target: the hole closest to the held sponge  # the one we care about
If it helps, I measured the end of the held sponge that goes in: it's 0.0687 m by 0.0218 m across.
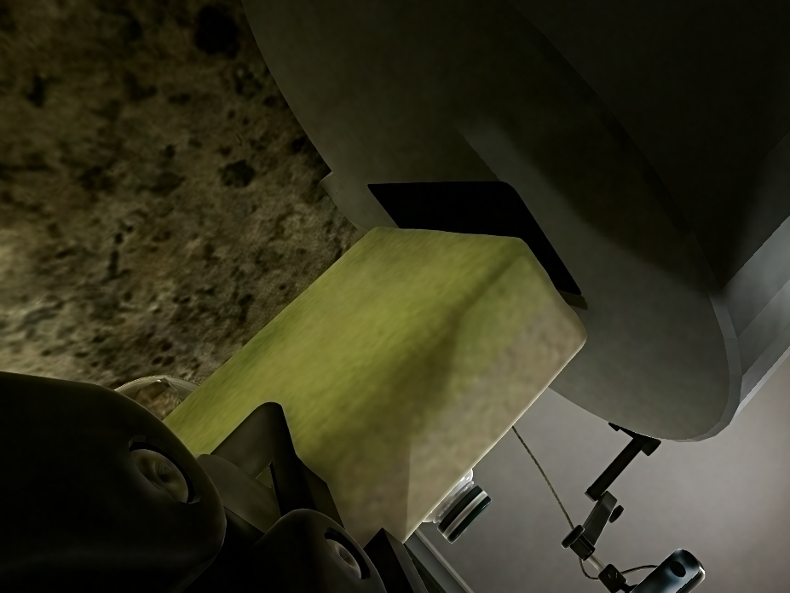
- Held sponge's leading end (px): (461, 264)
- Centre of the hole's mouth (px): (447, 226)
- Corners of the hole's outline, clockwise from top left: (364, 183), (510, 180), (584, 296), (416, 249)
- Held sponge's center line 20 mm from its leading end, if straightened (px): (391, 330)
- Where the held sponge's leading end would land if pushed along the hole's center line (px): (471, 254)

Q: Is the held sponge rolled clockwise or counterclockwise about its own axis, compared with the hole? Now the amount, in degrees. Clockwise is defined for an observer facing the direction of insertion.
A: Counterclockwise, 1 degree

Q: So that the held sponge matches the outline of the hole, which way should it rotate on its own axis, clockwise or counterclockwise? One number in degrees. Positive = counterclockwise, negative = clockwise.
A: -1

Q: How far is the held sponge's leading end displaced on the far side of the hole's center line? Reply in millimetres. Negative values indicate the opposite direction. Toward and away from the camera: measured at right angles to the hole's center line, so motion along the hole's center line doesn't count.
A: 2

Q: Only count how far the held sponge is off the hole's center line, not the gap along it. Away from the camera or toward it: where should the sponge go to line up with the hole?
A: Toward it

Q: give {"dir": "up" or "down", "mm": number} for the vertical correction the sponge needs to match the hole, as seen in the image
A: {"dir": "up", "mm": 8}

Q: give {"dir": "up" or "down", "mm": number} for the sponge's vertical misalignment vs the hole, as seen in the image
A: {"dir": "down", "mm": 8}

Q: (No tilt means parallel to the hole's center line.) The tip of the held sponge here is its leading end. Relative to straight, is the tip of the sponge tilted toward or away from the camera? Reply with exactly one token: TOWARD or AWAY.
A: AWAY

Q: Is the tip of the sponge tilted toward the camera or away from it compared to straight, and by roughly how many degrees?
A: Away from the camera, 2°
